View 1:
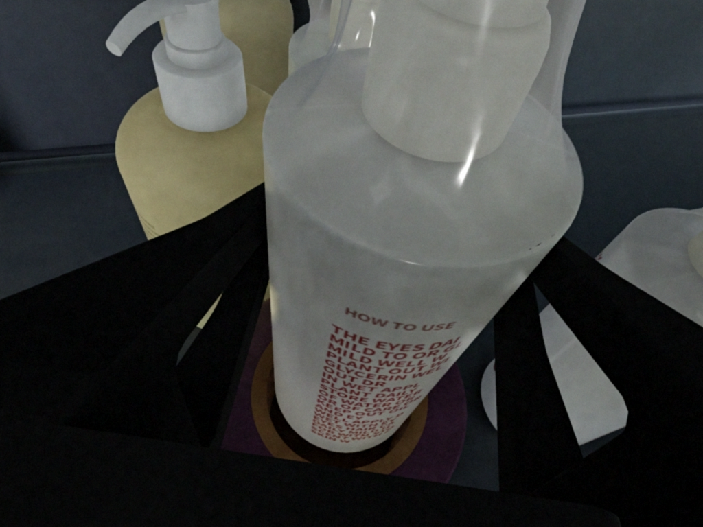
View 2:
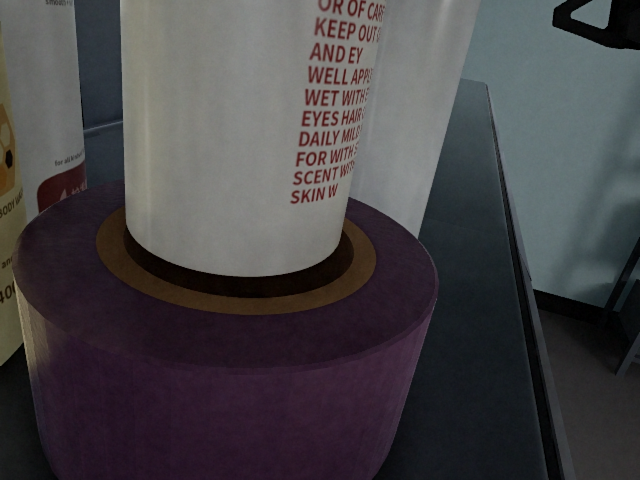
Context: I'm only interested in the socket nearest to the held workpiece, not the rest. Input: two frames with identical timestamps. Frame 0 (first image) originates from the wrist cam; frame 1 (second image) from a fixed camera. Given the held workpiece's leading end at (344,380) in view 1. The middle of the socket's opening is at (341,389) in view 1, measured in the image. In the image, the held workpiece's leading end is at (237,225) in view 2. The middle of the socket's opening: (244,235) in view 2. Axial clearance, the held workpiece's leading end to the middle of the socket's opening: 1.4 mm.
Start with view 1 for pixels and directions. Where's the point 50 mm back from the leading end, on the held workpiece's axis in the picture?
(361,329)
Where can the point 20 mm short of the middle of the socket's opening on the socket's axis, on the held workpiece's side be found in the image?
(346,372)
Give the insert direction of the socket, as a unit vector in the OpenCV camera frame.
[-0.12, 0.57, 0.81]
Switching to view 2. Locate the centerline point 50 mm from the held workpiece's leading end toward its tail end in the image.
(254,37)
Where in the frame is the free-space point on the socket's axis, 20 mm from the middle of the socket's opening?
(249,167)
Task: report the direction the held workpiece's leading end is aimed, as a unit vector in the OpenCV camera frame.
[-0.16, 0.89, 0.43]
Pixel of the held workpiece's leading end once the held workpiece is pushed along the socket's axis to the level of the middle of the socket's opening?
(237,229)
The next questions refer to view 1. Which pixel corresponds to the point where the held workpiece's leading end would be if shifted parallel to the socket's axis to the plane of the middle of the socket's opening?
(344,381)
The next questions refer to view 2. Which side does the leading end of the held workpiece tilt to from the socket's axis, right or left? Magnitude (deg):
left, 0.5°
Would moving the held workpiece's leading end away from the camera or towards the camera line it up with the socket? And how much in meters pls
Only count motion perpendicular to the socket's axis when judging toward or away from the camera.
towards, 0.0030 m
